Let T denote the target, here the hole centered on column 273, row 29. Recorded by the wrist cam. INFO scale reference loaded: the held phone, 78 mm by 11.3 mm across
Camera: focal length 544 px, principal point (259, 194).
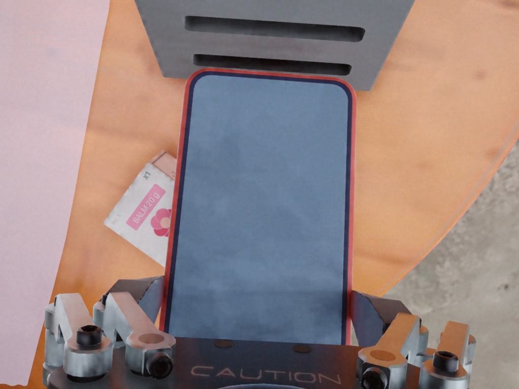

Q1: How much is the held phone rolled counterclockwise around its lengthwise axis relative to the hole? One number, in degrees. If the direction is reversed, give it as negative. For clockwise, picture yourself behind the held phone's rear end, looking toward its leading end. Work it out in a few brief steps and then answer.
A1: Across its leading end, its midline runs from (199, 70) to (343, 81)
Matched to the hole, that would run from (200, 71) to (344, 80)
So it's rolled about 1° clockwise
Final answer: -1
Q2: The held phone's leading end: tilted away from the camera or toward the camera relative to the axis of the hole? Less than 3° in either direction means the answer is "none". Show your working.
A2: If it were straight, the held phone would be seen about 64° from end-on
It's seen about 64° from end-on
Its rear end leans 64 - 64 = 0°
Final answer: none
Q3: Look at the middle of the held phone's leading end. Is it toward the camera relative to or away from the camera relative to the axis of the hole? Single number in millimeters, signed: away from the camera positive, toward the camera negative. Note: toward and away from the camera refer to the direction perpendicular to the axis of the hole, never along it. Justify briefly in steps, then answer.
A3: Leading end at (271, 75), hole at (273, 29)
Gap along the axis ≈ 14.5 mm
Pushed straight in, it lands at (274, 47)
Its miss has a component of 18.1 px away from the camera
Scale that way ≈ 1.13 px/mm
Offset = 18.1 / 1.13 = 16.0 mm
Final answer: 16.0
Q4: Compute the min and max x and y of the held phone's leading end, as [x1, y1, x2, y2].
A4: [199, 65, 345, 86]
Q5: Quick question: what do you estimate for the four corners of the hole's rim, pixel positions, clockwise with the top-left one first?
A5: (181, 15), (366, 27), (361, 42), (184, 30)
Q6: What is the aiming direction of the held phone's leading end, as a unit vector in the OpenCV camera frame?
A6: [0.07, -0.97, 0.24]
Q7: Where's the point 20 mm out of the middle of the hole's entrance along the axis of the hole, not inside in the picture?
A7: (270, 71)
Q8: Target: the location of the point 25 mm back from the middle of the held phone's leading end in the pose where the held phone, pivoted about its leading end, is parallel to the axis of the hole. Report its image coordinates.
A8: (268, 126)
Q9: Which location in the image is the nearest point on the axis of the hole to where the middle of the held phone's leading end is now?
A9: (271, 59)
